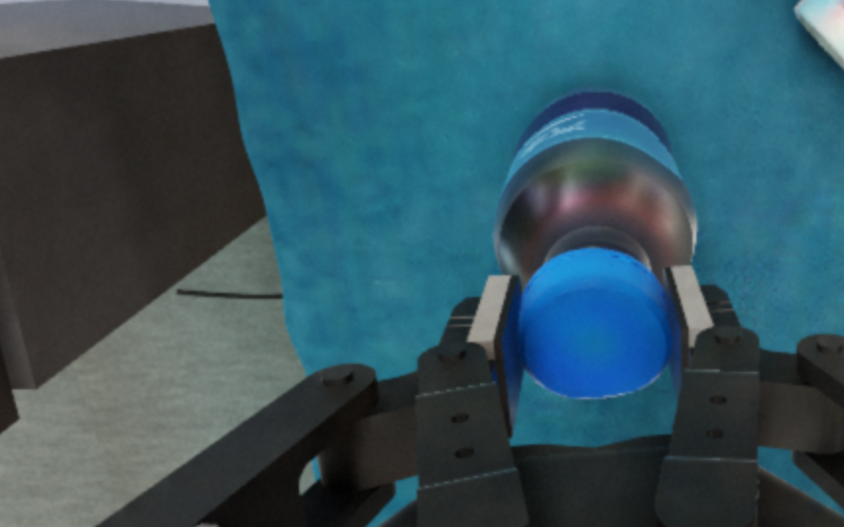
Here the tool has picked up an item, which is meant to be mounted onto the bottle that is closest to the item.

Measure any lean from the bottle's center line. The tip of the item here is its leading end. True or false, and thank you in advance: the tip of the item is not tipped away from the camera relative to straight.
True

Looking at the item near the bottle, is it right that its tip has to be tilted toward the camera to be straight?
No

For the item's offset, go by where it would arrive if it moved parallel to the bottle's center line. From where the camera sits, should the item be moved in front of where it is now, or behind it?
behind

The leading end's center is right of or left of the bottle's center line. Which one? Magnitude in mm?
0.3 mm left
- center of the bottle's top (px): (596, 295)
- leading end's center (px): (594, 312)
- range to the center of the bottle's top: 19.9 cm
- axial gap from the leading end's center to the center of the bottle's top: 14.7 mm
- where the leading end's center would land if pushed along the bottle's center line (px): (595, 288)
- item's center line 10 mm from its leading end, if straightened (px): (593, 331)
